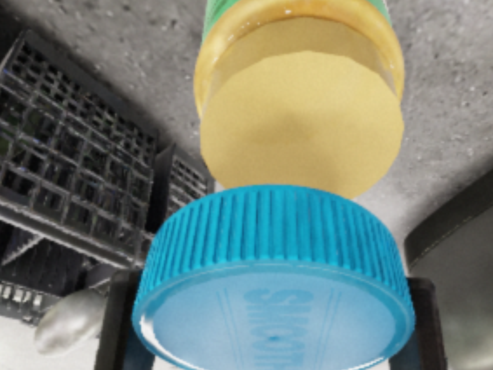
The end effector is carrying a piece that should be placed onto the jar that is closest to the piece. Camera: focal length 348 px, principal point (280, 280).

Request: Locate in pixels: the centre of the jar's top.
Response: (300, 152)
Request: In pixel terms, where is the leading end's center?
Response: (274, 278)
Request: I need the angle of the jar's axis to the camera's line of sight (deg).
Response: 44°
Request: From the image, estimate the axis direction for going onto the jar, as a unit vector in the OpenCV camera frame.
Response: [-0.01, -0.90, 0.43]
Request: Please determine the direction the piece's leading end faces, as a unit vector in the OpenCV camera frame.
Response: [0.00, -0.82, 0.57]
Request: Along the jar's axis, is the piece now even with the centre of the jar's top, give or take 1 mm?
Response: No
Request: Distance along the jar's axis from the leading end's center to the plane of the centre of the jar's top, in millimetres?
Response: 44 mm
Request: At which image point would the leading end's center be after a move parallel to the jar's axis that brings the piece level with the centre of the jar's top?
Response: (274, 167)
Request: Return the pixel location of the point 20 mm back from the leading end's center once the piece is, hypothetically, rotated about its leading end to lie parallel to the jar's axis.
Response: (275, 344)
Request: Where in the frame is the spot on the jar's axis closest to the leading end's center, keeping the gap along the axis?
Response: (305, 268)
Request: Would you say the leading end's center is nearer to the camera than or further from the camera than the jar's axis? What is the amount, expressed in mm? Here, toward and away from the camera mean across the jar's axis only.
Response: Further, 6 mm
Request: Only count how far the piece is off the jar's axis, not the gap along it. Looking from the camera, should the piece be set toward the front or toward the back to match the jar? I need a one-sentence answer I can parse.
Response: It should be set toward the front.
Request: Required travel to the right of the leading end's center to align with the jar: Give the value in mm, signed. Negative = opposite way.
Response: 9
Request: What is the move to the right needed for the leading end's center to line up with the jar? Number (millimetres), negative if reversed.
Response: 9
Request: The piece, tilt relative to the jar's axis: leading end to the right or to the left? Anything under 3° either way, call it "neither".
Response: neither
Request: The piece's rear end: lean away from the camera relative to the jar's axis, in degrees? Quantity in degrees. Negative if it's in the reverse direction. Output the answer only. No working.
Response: -9
